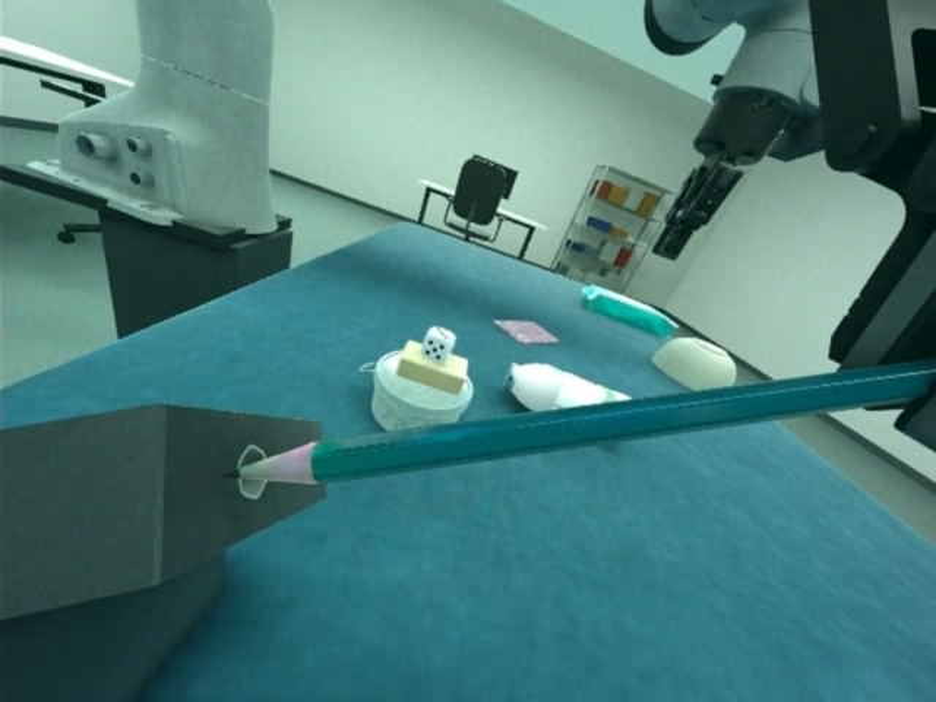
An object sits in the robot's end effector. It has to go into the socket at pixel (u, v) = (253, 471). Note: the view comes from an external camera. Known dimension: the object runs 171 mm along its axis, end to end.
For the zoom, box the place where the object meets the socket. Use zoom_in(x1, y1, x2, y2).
zoom_in(80, 250, 420, 590)
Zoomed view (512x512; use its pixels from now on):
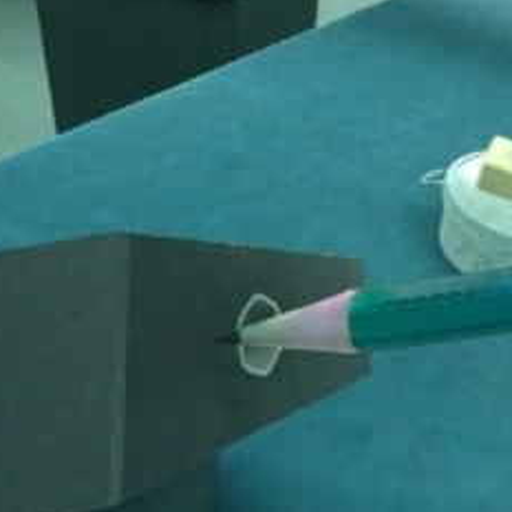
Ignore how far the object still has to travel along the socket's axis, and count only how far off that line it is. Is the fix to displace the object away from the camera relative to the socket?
Yes
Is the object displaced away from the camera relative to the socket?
No
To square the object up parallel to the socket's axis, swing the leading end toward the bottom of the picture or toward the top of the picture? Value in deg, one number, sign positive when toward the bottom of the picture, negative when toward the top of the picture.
+3.3
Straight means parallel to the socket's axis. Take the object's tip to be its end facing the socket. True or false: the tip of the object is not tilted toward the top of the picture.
False
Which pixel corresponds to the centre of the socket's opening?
(261, 334)
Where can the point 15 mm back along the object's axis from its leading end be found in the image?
(355, 320)
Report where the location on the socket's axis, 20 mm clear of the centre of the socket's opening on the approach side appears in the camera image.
(416, 304)
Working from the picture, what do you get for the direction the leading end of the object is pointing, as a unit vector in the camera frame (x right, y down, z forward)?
[-0.99, 0.11, -0.07]
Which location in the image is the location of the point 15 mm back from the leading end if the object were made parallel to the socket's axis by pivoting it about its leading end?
(356, 312)
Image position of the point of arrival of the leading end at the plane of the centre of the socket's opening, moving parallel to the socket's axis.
(205, 341)
